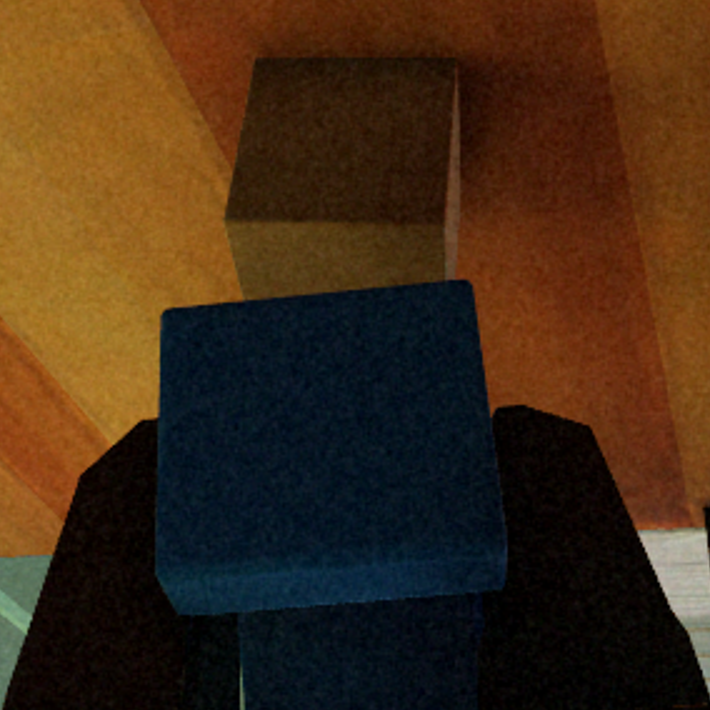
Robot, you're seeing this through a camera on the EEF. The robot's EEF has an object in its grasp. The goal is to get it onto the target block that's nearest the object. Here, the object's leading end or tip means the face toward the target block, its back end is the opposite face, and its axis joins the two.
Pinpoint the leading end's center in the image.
(342, 439)
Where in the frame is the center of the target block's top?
(342, 292)
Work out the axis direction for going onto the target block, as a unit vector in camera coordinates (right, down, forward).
[0.11, -0.84, 0.54]
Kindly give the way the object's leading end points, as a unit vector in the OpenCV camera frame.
[-0.05, -0.85, 0.53]
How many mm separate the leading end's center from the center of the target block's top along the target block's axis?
31 mm
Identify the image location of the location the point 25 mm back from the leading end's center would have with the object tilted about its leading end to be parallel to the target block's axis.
(318, 648)
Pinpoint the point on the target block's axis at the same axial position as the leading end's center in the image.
(317, 495)
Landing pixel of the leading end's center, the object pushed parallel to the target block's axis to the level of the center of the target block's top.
(367, 226)
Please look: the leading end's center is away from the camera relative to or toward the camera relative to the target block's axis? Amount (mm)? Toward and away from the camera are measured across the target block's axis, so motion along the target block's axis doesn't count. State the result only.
toward, 15 mm
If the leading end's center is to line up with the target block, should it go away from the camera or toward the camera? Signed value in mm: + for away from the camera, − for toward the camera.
15
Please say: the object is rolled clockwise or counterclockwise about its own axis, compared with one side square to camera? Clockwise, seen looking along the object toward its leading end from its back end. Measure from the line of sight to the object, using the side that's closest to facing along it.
counterclockwise
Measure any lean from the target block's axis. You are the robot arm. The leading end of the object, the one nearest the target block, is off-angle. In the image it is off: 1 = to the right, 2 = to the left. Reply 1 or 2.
2
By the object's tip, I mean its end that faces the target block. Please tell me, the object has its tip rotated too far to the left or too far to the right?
Too far to the left.
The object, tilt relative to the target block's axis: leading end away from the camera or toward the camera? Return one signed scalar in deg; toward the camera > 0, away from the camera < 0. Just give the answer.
0
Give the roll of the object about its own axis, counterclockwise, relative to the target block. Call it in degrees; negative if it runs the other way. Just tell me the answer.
0
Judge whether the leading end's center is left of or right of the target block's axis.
right
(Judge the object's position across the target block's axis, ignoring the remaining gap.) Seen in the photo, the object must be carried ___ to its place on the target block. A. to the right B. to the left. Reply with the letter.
B
